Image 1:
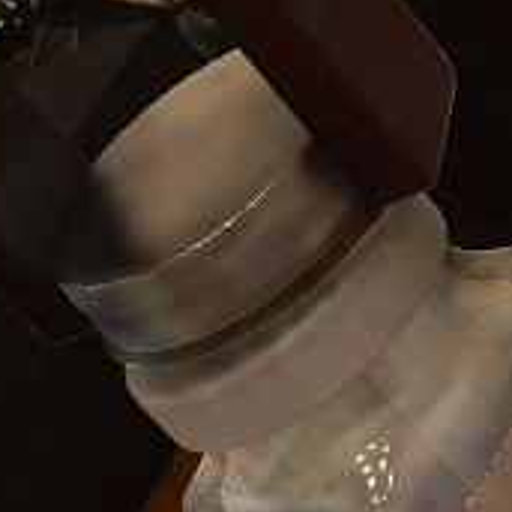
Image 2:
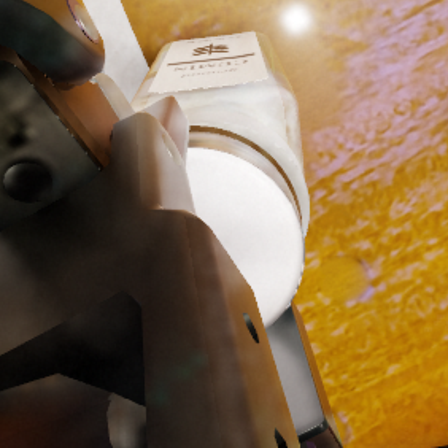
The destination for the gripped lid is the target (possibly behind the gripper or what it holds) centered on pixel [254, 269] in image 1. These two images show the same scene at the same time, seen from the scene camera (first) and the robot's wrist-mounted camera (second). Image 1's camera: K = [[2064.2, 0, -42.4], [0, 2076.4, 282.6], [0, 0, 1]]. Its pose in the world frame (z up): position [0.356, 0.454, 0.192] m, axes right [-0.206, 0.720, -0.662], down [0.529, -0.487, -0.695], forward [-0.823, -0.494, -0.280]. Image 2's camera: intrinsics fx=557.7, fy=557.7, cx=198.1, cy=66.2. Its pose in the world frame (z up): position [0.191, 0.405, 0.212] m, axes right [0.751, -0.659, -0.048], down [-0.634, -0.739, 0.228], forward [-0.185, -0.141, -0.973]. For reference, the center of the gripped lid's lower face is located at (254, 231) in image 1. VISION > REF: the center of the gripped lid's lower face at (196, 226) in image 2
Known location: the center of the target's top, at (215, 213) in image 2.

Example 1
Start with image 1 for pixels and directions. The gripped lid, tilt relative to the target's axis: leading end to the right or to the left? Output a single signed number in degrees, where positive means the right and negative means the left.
-1
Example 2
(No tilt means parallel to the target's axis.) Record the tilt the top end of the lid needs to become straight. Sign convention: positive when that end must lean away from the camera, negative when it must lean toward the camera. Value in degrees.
4°
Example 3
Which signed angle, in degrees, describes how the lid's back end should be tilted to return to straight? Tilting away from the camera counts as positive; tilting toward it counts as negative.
+4°
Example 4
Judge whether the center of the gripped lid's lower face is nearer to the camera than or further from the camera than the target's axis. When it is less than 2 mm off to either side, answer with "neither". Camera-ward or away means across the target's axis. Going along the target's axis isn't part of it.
Further
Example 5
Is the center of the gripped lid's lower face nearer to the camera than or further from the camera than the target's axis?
Further
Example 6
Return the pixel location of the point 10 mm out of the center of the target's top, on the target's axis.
(200, 208)
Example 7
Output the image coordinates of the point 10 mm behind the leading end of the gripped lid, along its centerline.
(203, 170)
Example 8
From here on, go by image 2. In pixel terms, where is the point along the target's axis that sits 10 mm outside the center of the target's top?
(214, 238)
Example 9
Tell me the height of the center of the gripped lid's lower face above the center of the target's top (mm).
2 mm
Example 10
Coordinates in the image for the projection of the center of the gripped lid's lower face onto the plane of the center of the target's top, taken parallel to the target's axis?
(197, 220)
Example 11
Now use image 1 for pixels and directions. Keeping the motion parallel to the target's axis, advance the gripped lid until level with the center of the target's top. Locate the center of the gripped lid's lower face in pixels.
(267, 246)
